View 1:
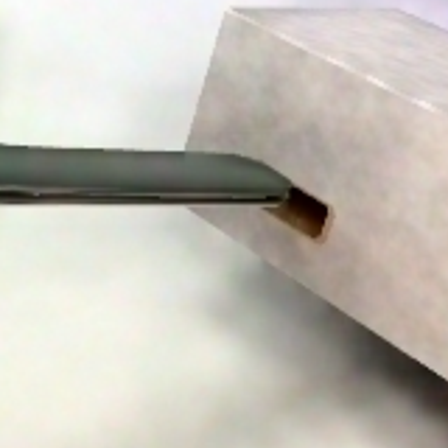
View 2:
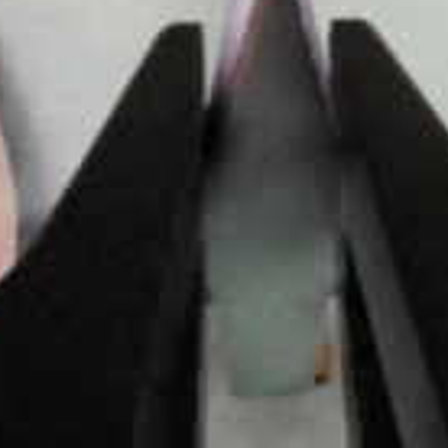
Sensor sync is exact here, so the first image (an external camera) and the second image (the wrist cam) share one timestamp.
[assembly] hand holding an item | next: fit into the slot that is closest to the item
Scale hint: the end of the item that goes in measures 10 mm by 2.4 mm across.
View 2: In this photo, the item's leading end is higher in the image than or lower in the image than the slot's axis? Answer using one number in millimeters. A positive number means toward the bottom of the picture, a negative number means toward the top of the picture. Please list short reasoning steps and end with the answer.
Leading end at [271, 388], slot at [279, 367]
Gap along the axis ≈ 3.0 mm
Pushed straight in, it lands at [277, 393]
Its miss has a component of 26.4 px toward the bottom of the picture
Scale that way ≈ 9.58 px/mm
Offset = 26.4 / 9.58 = 2.8 mm
So: 2.8
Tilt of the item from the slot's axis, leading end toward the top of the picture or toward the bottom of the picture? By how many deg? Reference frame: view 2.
Up, 1°
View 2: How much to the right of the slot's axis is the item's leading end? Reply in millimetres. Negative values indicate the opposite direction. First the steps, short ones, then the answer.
Leading end at [271, 388], slot at [279, 367]
Gap along the axis ≈ 3.0 mm
Pushed straight in, it lands at [277, 393]
Its miss has a component of 1.6 px to the left
Scale that way ≈ 7.96 px/mm
Offset = 1.6 / 7.96 = 0.2 mm
So: -0.2
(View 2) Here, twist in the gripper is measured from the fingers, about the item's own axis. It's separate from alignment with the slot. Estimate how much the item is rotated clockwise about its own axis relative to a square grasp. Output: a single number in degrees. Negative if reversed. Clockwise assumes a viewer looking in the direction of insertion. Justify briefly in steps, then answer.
Across its leading end, its midline runs from [236, 391] to [305, 385]
Square in the fingers, that would run from [236, 389] to [306, 387]
So it's rolled about 2° anticlockwise
So: -2
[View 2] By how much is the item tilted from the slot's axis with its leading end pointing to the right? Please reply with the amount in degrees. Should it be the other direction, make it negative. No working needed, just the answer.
-15
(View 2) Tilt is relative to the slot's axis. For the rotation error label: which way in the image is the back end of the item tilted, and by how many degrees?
Right, 15°
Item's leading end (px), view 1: [273, 179]
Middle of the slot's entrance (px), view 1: [282, 198]
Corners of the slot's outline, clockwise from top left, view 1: [247, 158], [330, 207], [318, 241], [237, 191]
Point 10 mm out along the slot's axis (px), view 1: [220, 210]
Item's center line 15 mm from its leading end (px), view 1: [151, 175]
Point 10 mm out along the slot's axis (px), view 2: [257, 349]
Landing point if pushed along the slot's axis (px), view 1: [291, 176]
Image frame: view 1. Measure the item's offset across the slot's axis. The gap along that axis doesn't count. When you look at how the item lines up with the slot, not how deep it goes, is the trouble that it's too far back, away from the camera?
No
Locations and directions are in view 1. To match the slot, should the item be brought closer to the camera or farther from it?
Farther
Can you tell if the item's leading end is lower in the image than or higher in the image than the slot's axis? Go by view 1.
Higher
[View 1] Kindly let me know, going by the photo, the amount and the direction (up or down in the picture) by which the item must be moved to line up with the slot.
Down, 2.1 mm
